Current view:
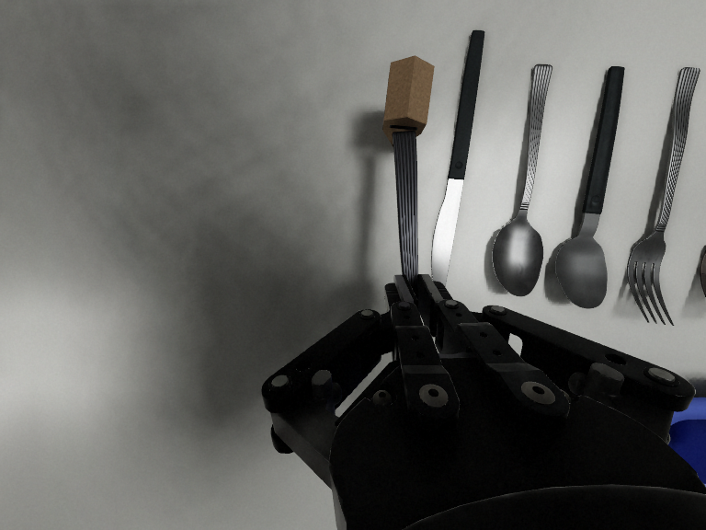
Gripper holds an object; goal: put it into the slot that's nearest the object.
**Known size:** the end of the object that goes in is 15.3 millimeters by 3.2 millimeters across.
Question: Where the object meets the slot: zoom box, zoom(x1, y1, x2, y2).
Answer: zoom(330, 80, 450, 200)
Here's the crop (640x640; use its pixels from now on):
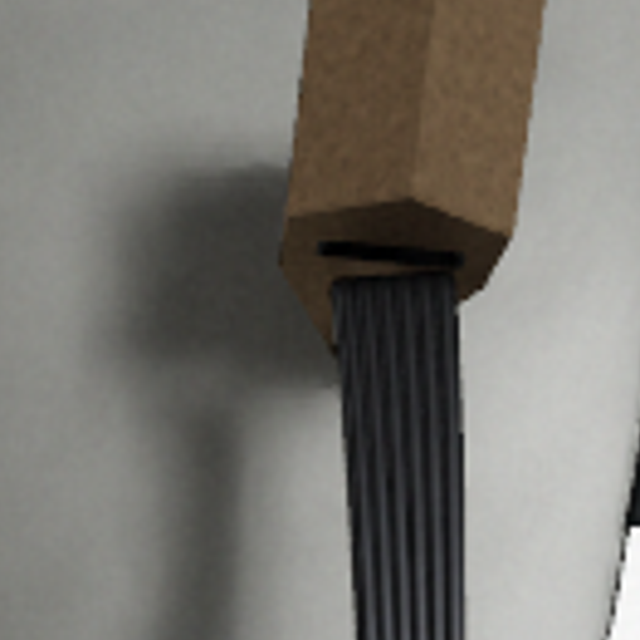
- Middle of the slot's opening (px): (390, 254)
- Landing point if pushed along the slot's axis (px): (394, 253)
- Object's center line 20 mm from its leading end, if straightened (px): (370, 442)
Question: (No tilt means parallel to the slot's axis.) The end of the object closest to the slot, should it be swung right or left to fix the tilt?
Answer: It should be swung right.
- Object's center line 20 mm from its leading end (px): (398, 432)
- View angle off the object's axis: 60°
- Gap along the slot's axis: 2.4 mm
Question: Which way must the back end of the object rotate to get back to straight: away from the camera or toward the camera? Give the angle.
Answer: Away from the camera, 9°
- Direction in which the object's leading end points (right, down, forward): [-0.03, -1.00, 0.06]
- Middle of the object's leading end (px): (391, 274)
